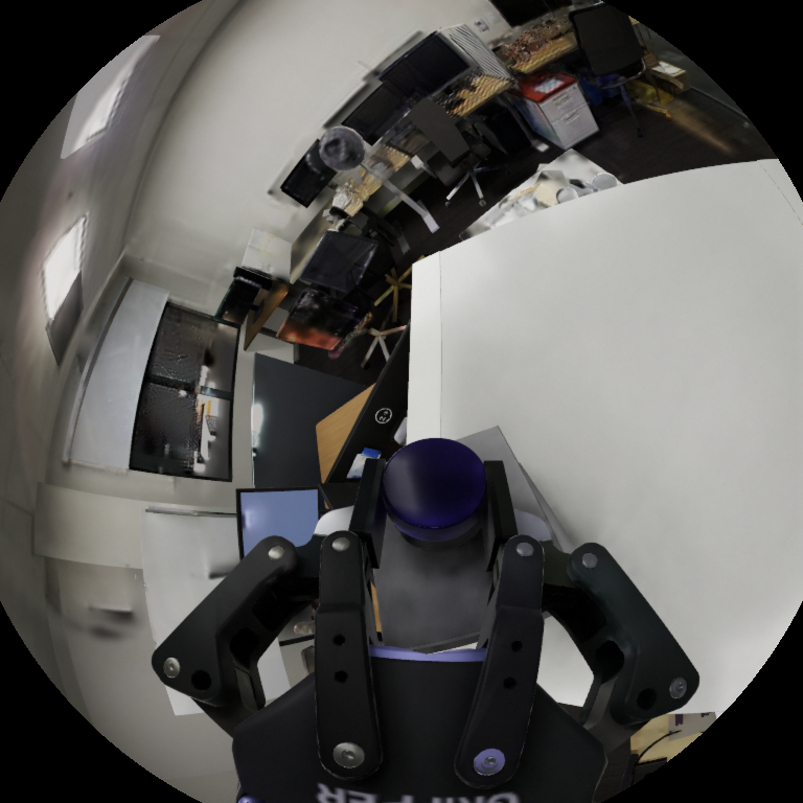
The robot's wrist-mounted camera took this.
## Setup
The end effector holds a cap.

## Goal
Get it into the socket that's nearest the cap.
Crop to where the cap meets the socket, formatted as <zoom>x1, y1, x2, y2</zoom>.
<zoom>340, 420, 520, 600</zoom>
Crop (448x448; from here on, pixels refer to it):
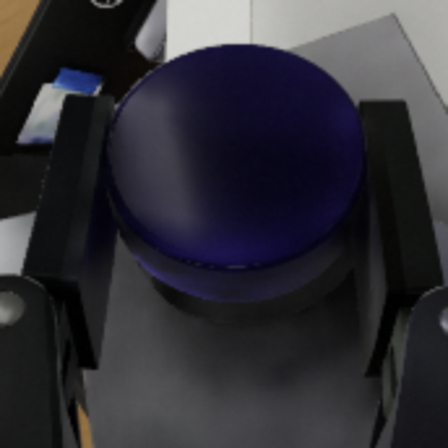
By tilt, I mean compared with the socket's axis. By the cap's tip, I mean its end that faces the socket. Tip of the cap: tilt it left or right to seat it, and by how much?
Right by 10°
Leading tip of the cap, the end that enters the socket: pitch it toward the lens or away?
Toward the lens
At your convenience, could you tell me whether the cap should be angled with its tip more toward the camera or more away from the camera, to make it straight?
Toward
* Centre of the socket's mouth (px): (249, 213)
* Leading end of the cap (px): (235, 189)
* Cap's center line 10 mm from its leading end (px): (236, 161)
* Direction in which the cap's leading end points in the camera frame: [0.08, 0.69, 0.72]
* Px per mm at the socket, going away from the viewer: 4.8
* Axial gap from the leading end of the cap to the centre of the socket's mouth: 9 mm
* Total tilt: 13°
